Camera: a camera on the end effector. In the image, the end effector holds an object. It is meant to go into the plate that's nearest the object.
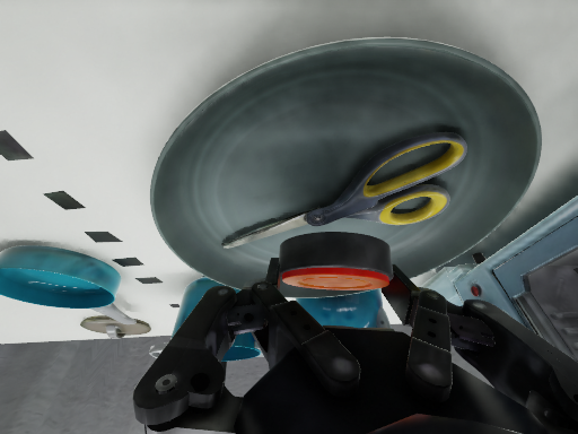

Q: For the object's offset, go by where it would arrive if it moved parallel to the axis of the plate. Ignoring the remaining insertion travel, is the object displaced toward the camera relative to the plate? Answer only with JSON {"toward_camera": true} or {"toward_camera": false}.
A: {"toward_camera": true}

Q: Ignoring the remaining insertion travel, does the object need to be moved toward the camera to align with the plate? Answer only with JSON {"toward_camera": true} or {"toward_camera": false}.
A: {"toward_camera": false}

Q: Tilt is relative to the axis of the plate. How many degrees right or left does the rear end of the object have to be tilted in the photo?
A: 9° right.

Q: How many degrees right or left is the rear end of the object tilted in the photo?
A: 9° left.

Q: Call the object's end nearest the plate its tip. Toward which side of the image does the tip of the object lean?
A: Right

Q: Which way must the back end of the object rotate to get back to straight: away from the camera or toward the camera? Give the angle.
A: Toward the camera, 14°

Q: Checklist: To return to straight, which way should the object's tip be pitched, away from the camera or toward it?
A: The tip should be pitched 14° away from the camera.
